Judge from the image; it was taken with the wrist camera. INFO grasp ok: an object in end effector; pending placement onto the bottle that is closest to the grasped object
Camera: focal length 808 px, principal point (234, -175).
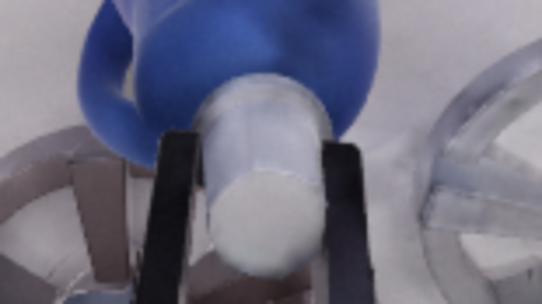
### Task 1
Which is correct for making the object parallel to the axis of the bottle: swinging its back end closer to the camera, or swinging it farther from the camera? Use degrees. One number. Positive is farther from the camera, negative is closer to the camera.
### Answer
6.4

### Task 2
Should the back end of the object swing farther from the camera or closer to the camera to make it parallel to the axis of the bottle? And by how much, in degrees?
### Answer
Farther, 6.4°
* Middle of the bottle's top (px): (260, 126)
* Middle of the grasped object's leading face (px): (260, 137)
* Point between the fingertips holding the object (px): (258, 167)
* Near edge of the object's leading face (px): (251, 72)
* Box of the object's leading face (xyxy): [189, 72, 331, 201]
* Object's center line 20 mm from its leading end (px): (267, 209)
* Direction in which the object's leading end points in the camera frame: [-0.02, -0.19, 0.98]
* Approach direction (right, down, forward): [-0.06, -0.30, 0.95]
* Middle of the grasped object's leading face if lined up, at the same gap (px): (261, 136)
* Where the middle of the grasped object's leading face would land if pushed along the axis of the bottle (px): (259, 127)
